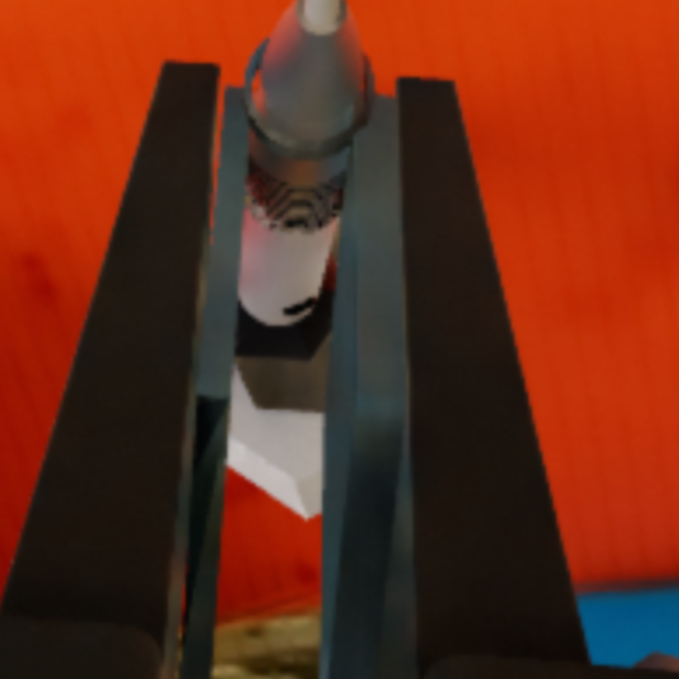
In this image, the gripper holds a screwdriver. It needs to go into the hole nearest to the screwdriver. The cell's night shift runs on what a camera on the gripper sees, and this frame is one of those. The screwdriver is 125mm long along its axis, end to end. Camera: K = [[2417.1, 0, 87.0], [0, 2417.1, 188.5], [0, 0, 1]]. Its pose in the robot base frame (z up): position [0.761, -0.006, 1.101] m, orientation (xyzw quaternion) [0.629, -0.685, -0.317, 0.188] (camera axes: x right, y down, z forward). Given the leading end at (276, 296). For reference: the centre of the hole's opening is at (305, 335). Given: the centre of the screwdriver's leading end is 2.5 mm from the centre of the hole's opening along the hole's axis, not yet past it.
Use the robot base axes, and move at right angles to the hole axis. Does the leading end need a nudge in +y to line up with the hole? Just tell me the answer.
No

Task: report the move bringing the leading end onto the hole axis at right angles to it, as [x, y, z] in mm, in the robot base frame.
[-1.9, -2.9, 2.8]

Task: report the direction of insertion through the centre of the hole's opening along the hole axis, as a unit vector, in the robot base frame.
[-0.85, 0.06, -0.53]

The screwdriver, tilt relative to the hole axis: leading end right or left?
Left

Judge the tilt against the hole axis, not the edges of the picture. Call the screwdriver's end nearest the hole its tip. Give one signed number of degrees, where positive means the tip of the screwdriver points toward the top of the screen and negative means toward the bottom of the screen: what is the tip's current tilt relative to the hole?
4

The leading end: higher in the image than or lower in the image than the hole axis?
Higher

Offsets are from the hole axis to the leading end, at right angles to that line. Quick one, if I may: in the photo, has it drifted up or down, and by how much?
Up, 3.6 mm

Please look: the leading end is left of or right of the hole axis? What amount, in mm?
Left, 2.7 mm

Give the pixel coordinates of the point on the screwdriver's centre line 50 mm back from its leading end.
(292, 193)

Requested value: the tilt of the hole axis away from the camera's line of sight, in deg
13 degrees

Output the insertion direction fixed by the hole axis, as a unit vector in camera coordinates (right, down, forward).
[0.14, 0.28, 0.95]

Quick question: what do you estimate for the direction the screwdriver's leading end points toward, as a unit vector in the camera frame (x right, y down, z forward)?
[0.05, 0.21, 0.98]

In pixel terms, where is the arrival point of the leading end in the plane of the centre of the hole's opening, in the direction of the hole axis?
(278, 302)
